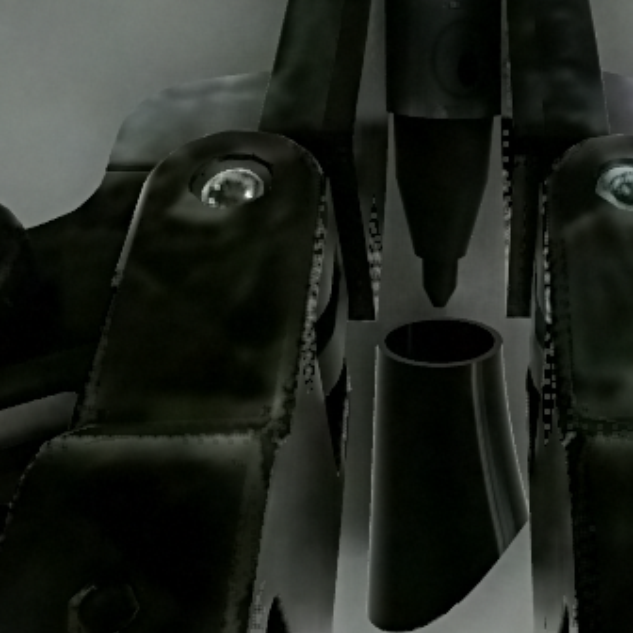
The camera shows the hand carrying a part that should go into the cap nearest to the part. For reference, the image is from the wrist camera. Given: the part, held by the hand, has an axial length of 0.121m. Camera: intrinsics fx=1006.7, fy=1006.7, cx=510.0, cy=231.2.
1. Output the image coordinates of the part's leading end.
(439, 307)
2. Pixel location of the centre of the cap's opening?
(440, 340)
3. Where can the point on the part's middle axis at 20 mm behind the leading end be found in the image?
(443, 138)
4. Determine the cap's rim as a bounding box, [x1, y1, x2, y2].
[384, 320, 494, 363]
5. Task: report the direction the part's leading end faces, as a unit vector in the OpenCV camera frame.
[-0.04, 0.95, 0.31]
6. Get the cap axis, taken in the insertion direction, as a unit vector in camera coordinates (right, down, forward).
[-0.03, 0.96, 0.29]
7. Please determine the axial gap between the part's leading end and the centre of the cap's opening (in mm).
7.3 mm
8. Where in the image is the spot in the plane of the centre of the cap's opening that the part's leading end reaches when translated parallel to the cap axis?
(438, 365)
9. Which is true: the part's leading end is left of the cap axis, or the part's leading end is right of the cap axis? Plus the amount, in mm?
left, 0.1 mm
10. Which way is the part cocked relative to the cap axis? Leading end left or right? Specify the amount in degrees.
left, 1 degree
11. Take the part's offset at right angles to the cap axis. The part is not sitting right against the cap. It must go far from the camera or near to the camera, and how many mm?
Far from the camera, by 7.5 mm.
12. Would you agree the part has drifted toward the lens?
Yes
